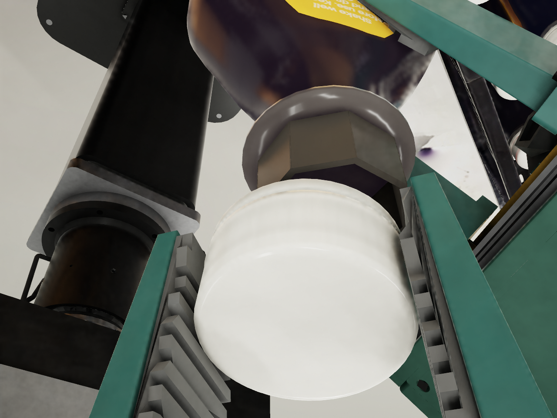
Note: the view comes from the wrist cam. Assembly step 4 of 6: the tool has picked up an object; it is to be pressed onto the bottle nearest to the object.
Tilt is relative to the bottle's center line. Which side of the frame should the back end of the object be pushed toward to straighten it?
Right

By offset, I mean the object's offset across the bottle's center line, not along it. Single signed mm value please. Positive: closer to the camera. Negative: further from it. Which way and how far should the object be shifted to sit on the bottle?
1.1

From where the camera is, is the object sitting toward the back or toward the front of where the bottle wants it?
back

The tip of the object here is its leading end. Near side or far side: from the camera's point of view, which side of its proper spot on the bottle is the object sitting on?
Far side

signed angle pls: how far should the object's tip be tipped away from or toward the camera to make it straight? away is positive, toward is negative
-11°

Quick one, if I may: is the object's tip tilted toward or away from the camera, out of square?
Away

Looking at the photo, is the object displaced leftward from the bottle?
Yes
